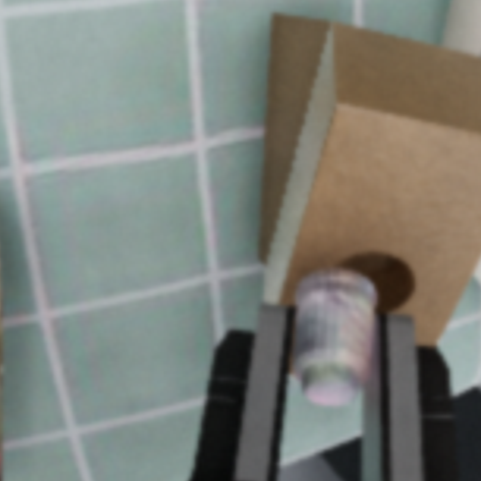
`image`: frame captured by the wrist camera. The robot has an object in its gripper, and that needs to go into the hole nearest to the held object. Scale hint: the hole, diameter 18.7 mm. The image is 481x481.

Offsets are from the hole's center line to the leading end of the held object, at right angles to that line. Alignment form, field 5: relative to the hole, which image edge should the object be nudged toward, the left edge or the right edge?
Right edge
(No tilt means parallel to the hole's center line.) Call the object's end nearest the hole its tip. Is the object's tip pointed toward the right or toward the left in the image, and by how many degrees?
Toward the right, 4.5°
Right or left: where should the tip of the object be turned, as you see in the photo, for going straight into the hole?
left
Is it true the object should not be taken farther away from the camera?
No
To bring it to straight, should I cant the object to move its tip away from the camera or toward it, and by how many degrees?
Tip away from the camera, 4.3°
